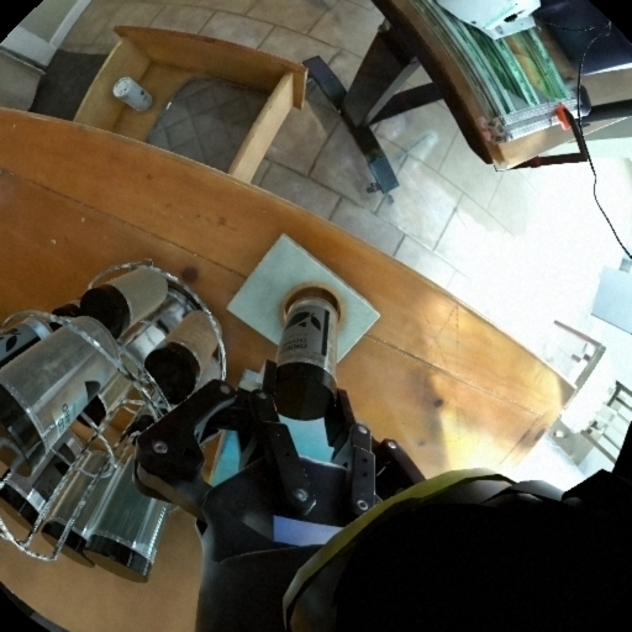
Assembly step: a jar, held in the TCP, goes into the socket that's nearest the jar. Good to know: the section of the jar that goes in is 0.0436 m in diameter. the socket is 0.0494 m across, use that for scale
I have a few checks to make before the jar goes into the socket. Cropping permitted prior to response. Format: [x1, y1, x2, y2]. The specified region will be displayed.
[200, 240, 410, 450]
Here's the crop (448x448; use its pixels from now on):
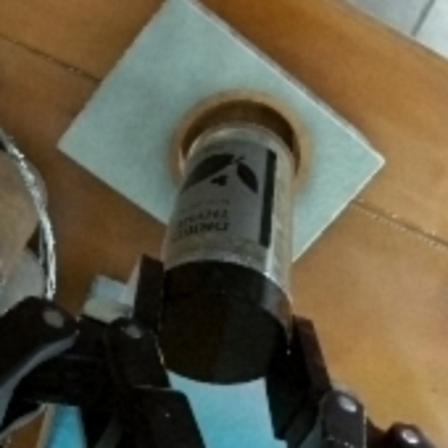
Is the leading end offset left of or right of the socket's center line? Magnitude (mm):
0.4 mm left
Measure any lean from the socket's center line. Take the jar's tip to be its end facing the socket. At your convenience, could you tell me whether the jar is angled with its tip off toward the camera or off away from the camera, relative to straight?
Toward
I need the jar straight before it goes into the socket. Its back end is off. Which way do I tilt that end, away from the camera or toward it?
Toward the camera.
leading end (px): (240, 165)
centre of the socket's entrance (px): (240, 158)
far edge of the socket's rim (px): (251, 212)
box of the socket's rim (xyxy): [179, 100, 299, 213]
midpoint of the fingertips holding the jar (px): (214, 311)
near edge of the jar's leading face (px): (228, 120)
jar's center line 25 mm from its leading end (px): (234, 204)
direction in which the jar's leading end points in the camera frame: [0.08, -0.57, 0.82]
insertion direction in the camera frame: [-0.08, -0.33, 0.94]
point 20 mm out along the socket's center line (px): (243, 175)
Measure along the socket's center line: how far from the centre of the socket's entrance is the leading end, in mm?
Can't tell exactly at this size: about 0 to 15 mm. A closer look would settle it.
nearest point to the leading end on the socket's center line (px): (241, 164)
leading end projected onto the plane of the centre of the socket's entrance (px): (239, 159)
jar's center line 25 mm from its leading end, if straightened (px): (245, 188)
